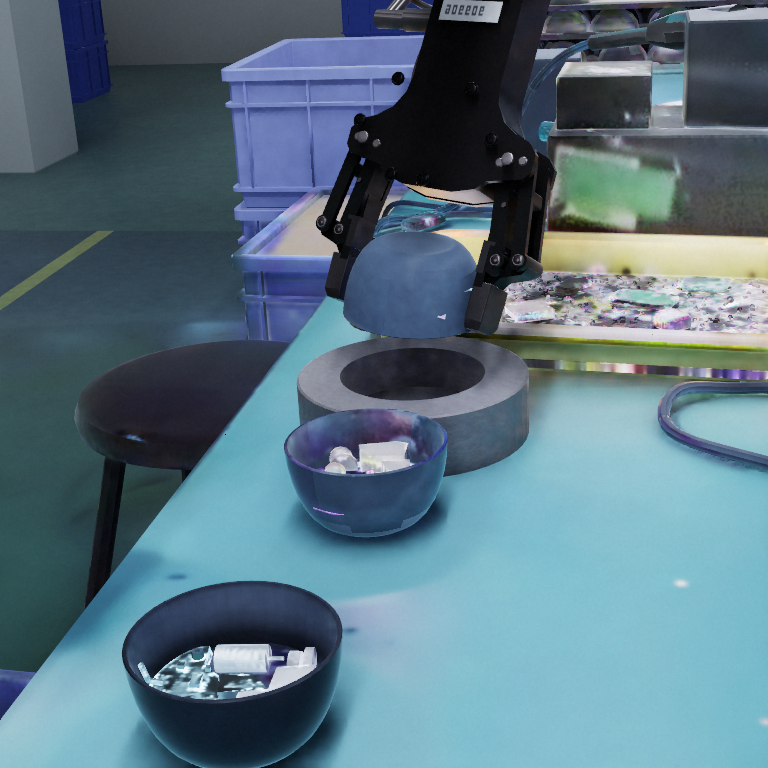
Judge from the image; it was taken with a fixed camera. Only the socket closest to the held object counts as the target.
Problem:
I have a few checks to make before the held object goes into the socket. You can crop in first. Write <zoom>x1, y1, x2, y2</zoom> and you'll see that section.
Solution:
<zoom>220, 120, 540, 440</zoom>
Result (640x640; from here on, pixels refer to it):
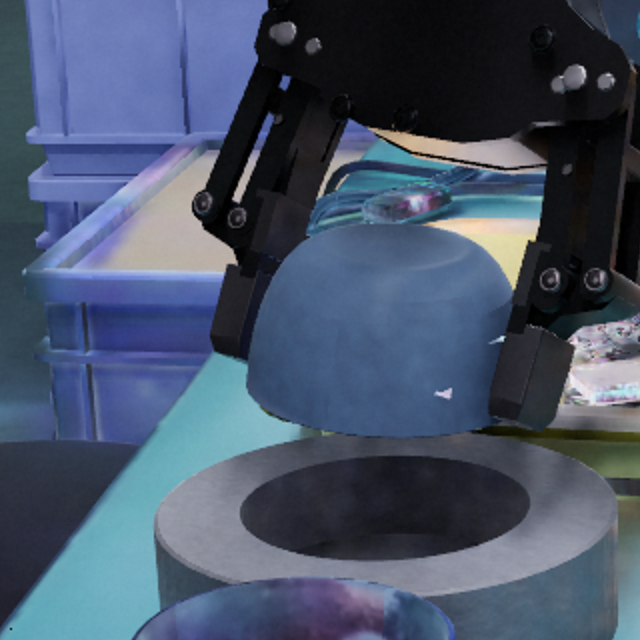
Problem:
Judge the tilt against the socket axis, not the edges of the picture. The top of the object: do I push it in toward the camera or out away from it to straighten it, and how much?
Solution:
Out away from the camera, 2 degrees
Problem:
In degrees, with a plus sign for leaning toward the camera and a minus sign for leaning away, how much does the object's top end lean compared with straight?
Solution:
+2°
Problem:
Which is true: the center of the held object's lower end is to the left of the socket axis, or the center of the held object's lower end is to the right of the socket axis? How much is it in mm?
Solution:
right, 2 mm
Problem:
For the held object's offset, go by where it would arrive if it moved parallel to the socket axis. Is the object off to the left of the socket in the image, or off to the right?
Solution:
It's off to the right.
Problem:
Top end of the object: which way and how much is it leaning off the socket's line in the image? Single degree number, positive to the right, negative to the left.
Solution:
4°
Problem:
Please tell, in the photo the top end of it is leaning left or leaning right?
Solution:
right
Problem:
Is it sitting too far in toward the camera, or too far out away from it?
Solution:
Too far out away from it
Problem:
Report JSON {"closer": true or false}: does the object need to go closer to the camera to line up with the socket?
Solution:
{"closer": true}
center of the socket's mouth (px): [384, 505]
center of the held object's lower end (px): [388, 387]
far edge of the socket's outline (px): [382, 455]
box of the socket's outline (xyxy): [239, 455, 529, 561]
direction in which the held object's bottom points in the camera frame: [-0.02, 0.92, 0.40]
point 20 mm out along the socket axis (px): [381, 419]
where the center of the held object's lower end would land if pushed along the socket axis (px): [392, 499]
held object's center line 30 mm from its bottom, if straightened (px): [382, 253]
